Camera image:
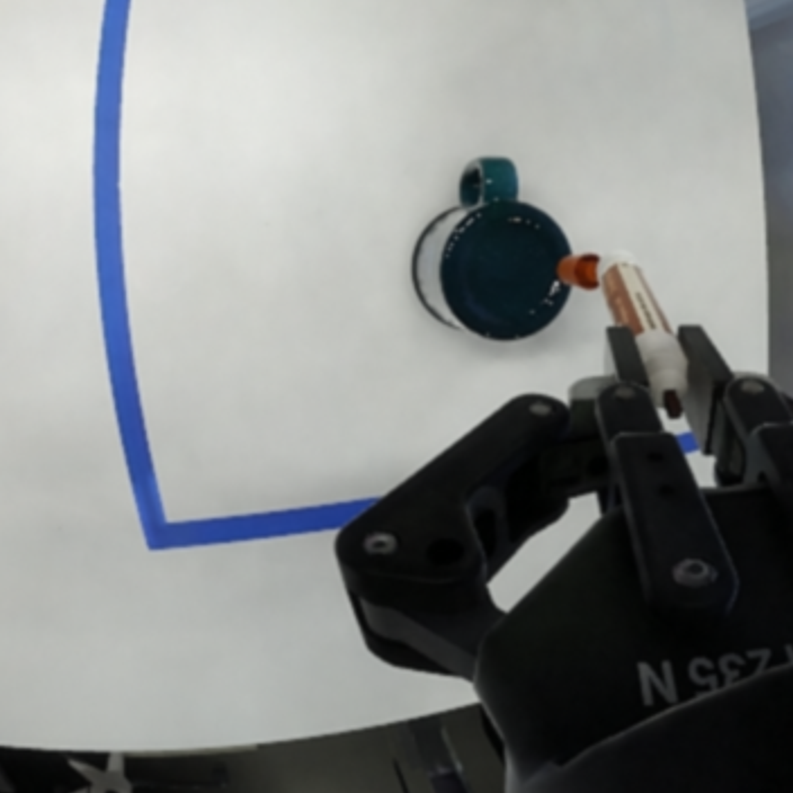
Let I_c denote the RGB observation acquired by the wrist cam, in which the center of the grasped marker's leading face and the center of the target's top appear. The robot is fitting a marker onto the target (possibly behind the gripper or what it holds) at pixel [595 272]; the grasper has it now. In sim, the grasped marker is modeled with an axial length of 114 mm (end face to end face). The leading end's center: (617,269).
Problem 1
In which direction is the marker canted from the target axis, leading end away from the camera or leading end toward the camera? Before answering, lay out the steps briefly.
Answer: Leading end at (617,269)
50 mm back along its center line: (636,315)
If it were straight, that would be at (690,274)
The difference has a component of 41.4 px toward the camera
At about 2.38 px/mm, that's 41.4 / 2.38 = 17.4 mm
Its tail end leans asin(17.4 / 50) = 20° that way, so its leading end points away from the camera
Answer: away
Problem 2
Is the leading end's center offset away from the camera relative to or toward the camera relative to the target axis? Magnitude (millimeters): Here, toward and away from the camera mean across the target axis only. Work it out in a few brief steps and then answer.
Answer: Leading end at (617,269), target at (595,272)
Gap along the axis ≈ 33.9 mm
Pushed straight on, it lands at (581,267)
Its miss has a component of 14.8 px toward the camera
Scale that way ≈ 1.87 px/mm
Offset = 14.8 / 1.87 = 7.9 mm
Answer: 7.9 mm toward
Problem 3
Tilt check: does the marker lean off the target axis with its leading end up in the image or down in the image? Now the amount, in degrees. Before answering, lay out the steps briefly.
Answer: Leading end at (617,269)
50 mm back along its center line: (636,315)
If it were straight, that would be at (690,274)
The difference has a component of 44.6 px down in the image
At about 2.92 px/mm, that's 44.6 / 2.92 = 15.3 mm
Its tail end leans asin(15.3 / 50) = 18° that way, so its leading end points up in the image
Answer: 18° up
